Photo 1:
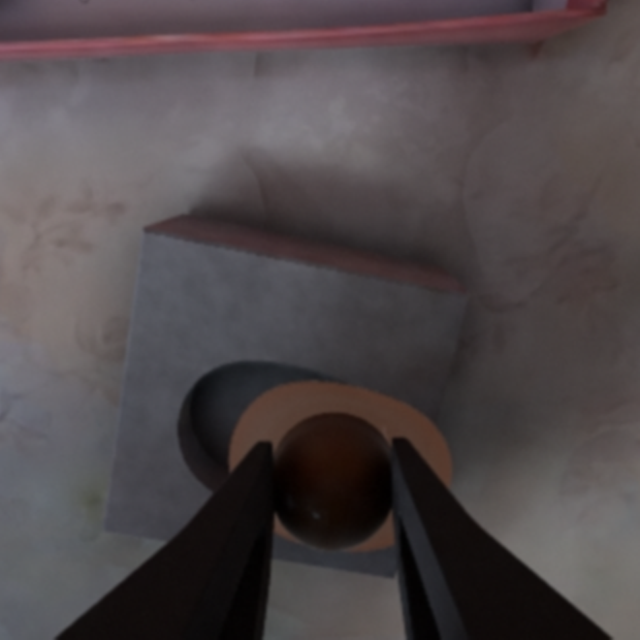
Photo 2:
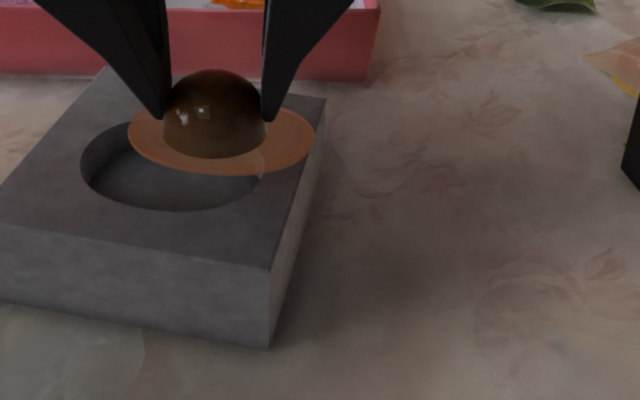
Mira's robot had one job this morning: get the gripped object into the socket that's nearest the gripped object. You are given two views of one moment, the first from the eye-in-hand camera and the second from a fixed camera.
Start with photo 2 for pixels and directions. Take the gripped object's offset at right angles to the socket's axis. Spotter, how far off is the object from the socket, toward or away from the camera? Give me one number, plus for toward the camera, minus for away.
+2.6 mm
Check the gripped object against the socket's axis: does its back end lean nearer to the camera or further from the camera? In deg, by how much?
further, 5°
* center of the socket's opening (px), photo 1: [283, 437]
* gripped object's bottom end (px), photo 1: [341, 463]
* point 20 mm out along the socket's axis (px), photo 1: [273, 489]
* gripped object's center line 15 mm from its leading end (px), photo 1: [341, 502]
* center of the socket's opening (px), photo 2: [173, 160]
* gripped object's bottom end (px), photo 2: [222, 132]
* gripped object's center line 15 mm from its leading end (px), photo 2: [220, 81]
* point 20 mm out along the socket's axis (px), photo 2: [167, 98]
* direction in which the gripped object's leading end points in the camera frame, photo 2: [-0.06, 0.80, 0.59]
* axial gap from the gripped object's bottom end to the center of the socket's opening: 10.4 mm
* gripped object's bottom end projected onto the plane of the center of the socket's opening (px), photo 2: [224, 162]
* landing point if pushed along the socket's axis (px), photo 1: [341, 438]
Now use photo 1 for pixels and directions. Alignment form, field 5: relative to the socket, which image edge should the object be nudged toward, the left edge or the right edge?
Left edge
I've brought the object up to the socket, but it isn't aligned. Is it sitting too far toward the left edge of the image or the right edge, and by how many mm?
The right edge, 13.9 mm
